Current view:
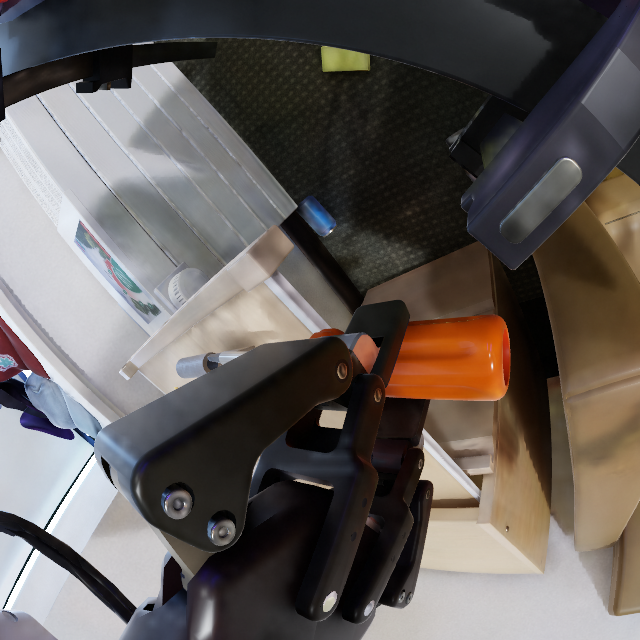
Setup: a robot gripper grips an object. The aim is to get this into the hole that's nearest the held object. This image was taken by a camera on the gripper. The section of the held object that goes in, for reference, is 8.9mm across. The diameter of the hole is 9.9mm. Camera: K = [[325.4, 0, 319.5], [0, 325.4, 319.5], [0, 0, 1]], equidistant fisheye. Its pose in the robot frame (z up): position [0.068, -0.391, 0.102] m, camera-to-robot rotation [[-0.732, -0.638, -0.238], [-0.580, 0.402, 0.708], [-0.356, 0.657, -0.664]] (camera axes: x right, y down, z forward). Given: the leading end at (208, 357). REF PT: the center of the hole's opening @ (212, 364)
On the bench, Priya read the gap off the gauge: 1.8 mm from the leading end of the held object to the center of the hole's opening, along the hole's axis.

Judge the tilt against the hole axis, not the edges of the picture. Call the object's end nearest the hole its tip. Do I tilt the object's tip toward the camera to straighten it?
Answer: Yes.
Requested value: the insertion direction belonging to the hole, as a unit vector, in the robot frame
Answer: [0.31, 0.95, 0.00]
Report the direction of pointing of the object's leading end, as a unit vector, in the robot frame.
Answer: [0.36, 0.93, -0.11]
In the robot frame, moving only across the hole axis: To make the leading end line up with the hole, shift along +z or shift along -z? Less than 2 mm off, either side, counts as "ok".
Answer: ok
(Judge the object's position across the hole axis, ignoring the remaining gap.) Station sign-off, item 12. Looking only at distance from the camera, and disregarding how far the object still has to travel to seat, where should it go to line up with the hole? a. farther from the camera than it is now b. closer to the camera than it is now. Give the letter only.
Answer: a
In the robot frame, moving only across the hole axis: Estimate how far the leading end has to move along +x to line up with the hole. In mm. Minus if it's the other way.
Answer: -6.0
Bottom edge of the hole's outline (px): (213, 370)
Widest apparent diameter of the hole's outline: 14 px
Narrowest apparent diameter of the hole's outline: 11 px
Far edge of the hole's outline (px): (217, 363)
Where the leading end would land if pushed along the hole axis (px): (207, 357)
